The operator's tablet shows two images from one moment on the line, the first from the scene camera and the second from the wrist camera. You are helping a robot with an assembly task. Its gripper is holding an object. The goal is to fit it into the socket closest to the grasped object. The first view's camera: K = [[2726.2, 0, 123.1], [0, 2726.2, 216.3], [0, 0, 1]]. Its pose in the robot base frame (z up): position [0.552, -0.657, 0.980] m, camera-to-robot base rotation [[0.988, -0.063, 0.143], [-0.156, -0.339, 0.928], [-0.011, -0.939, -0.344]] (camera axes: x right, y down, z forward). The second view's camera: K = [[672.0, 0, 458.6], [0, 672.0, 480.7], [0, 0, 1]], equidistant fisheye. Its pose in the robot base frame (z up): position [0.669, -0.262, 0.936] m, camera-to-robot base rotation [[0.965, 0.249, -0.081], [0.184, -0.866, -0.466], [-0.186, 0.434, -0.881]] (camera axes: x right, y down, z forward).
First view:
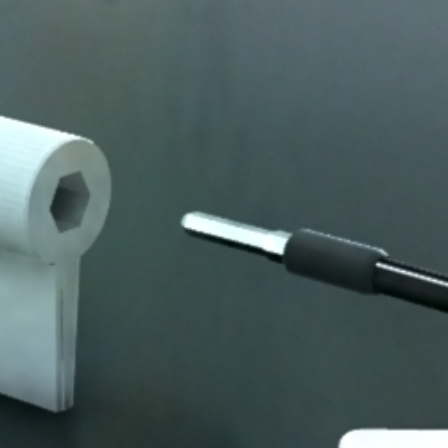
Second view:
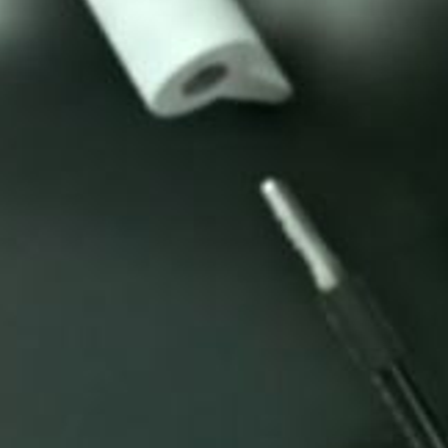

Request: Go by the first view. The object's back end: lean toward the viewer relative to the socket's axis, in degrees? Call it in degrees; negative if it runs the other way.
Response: 0
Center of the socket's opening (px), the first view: [70, 202]
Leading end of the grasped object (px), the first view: [186, 221]
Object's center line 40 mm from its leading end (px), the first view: [403, 281]
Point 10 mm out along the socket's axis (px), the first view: [118, 215]
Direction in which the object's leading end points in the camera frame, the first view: [-0.77, -0.21, 0.60]
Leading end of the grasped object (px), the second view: [270, 183]
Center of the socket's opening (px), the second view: [205, 79]
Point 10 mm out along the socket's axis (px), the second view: [233, 124]
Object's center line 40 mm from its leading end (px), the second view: [397, 389]
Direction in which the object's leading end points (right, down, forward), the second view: [-0.50, -0.81, -0.30]
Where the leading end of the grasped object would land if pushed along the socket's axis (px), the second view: [204, 75]
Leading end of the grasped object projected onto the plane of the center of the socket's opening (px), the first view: [73, 191]
